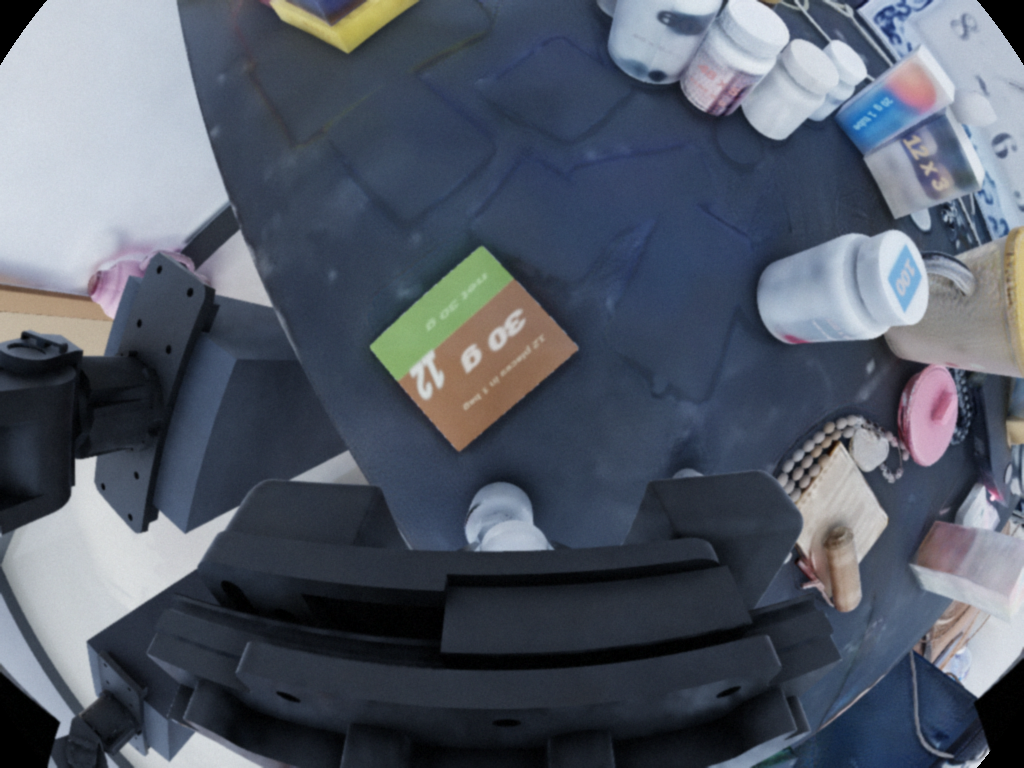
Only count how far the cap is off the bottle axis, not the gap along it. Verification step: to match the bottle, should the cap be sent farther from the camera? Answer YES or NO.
YES

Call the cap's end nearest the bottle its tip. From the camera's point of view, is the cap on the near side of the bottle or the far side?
The near side.

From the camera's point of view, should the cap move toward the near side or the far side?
Toward the far side.

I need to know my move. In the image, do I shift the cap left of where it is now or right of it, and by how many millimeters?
Left of it, 7.3 mm

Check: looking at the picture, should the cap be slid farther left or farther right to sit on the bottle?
Farther left

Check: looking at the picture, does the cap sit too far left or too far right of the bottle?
Too far right
